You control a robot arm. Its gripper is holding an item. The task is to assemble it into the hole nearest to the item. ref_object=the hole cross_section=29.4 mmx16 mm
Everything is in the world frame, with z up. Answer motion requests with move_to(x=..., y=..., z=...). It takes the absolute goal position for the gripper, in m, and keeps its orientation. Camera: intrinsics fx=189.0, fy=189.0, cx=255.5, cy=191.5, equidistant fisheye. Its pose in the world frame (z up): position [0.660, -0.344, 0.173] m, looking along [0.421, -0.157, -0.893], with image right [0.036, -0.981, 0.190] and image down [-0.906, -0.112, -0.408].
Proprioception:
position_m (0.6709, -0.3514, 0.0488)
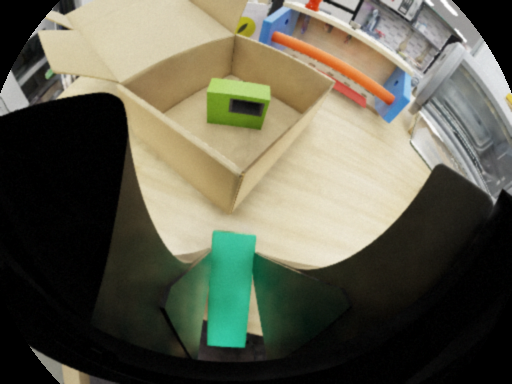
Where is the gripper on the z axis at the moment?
0.0488 m
